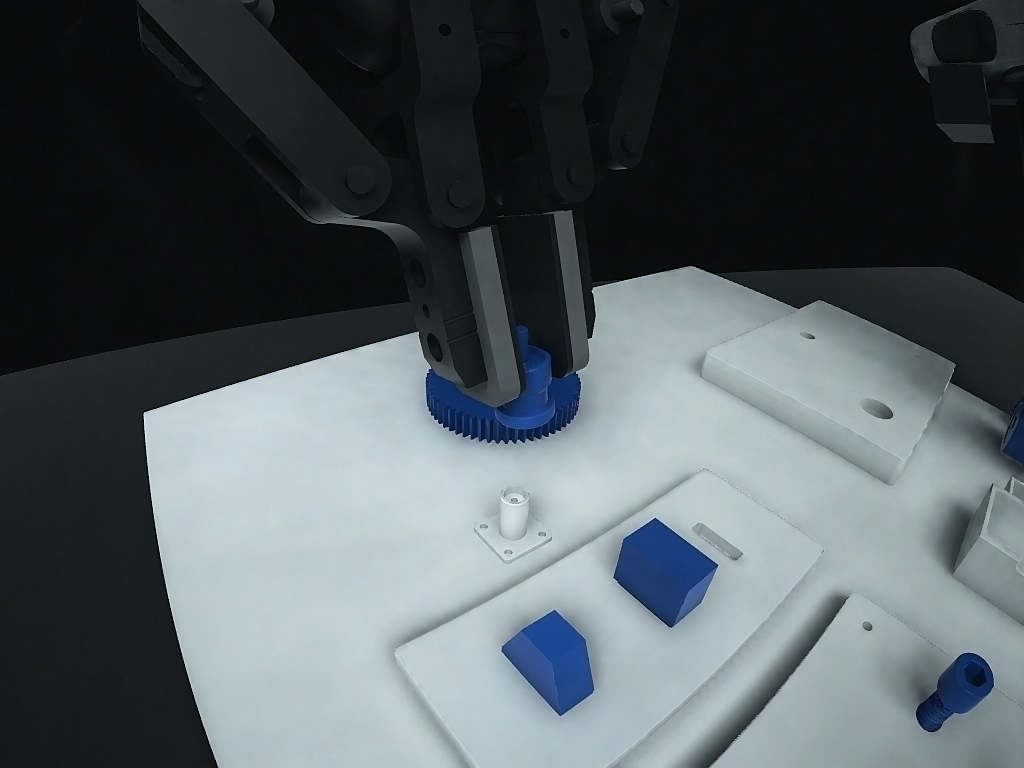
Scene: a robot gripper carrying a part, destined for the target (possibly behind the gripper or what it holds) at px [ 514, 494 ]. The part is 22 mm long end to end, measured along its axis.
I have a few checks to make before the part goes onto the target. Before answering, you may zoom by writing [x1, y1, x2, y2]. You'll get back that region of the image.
[400, 280, 690, 570]
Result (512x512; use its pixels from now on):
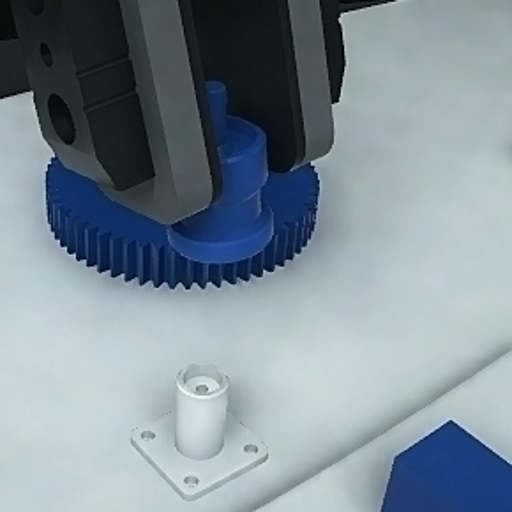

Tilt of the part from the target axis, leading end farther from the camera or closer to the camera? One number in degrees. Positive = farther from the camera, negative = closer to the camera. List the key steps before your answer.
If it were straight, the part would be seen about 56° from end-on
It's seen about 56° from end-on
Its rear end leans 56 - 56 = 0°
=> 0

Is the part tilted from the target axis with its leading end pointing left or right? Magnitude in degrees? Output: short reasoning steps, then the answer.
Leading end at x=220, y=234
20 mm back along its center line: x=212, y=103
If it were straight, that would be at x=228, y=103
The difference has a component of 15.9 px left
At about 7.9 px/mm, that's 15.9 / 7.9 = 2.0 mm
Its rear end leans asin(2.0 / 20) = 6° that way, so its leading end points right
=> 6° right

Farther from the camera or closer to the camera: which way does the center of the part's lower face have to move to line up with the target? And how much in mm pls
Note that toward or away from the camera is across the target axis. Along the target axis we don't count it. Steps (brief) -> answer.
Leading end at x=220, y=234, target at x=202, y=378
Gap along the axis ≈ 29.0 mm
Pushed straight on, it lands at x=211, y=388
Its miss has a component of 9.4 px closer to the camera
Scale that way ≈ 4.32 px/mm
Offset = 9.4 / 4.32 = 2.2 mm
=> 2.2 mm farther
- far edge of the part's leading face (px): x=221, y=206
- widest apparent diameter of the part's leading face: 106 px
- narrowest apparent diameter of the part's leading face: 58 px
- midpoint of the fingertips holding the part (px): x=204, y=123
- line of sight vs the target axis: 47°
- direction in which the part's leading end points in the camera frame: [0.06, 0.86, 0.51]
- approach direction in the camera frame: [-0.04, 0.86, 0.51]
